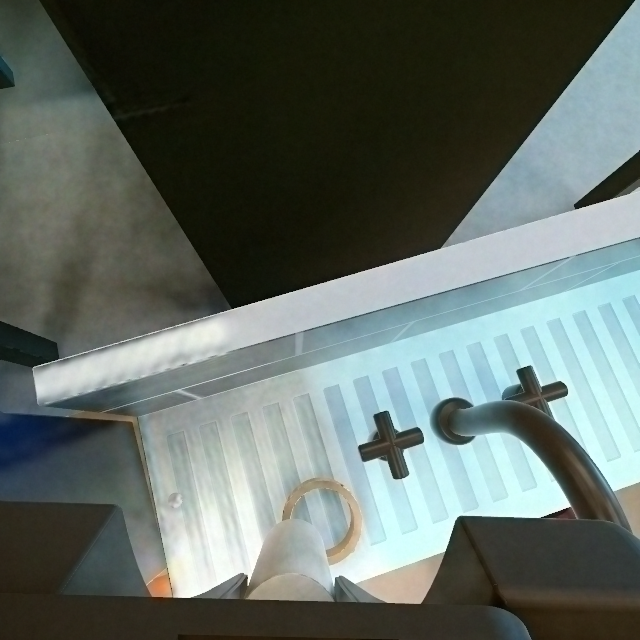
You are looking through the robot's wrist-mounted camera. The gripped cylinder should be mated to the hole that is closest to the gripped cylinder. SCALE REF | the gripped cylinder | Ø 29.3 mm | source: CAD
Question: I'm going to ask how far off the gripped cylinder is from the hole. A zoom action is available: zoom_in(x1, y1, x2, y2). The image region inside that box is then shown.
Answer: zoom_in(230, 440, 430, 640)
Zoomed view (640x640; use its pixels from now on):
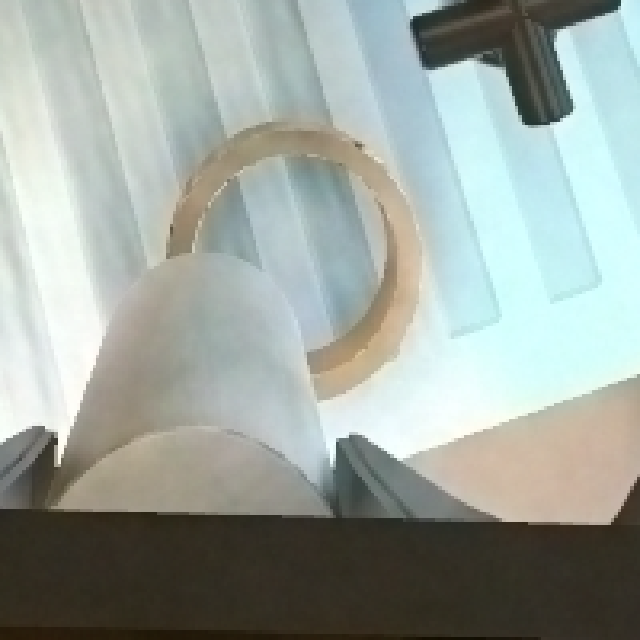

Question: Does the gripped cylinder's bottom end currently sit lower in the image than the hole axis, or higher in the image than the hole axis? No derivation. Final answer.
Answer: Lower

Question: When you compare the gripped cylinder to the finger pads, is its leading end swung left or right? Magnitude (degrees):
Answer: 0°

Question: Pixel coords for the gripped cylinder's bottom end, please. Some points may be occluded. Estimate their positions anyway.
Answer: [202, 360]

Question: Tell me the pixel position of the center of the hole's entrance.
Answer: [295, 263]

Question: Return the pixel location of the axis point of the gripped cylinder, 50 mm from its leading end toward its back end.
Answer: [196, 472]

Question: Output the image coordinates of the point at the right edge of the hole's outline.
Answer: [398, 262]

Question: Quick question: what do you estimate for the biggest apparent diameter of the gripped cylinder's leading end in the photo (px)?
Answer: 223 px

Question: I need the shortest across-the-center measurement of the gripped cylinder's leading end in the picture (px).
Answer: 200 px

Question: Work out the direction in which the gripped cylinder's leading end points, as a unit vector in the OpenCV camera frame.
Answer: [-0.05, 0.27, 0.96]

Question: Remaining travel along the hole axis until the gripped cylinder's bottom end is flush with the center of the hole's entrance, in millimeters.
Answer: Hard to tell from nearly end-on: probably 6 to 31 mm. A look from the side would settle it.

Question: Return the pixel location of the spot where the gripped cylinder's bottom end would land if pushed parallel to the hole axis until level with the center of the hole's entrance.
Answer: [202, 335]

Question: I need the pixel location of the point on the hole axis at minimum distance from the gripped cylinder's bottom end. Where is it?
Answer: [301, 283]
